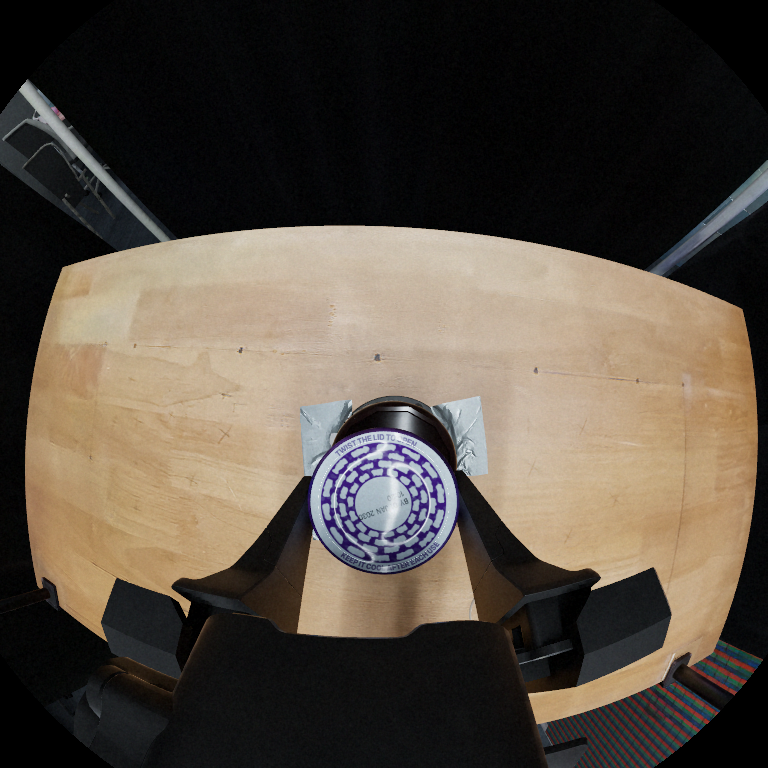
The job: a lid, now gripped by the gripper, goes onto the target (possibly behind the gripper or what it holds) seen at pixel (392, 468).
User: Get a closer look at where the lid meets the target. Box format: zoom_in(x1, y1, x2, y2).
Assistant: zoom_in(240, 350, 530, 640)
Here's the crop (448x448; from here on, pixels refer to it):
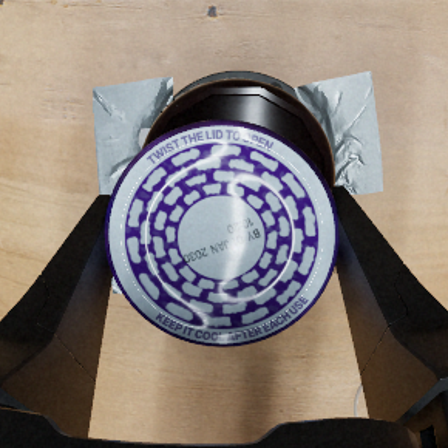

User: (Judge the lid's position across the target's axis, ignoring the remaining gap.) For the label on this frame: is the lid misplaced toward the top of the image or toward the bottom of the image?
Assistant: Bottom

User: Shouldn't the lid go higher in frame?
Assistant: Yes

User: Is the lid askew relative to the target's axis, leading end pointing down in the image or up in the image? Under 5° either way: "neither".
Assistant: neither

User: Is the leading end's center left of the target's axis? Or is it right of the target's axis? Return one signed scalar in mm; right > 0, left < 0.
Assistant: -3.7

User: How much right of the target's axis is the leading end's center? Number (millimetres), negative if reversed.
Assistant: -3.7
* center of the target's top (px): [235, 183]
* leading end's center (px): [222, 233]
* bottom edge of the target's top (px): [235, 277]
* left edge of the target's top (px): [138, 181]
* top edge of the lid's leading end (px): [222, 119]
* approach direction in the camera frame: [0.04, 0.17, 0.98]
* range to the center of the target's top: 15.3 cm
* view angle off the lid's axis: 10°

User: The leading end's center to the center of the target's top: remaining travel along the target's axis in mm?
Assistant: Hard to tell from nearly end-on: probably 2 to 19 mm. A look from the side would settle it.
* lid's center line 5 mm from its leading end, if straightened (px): [221, 236]
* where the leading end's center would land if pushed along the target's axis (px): [223, 228]
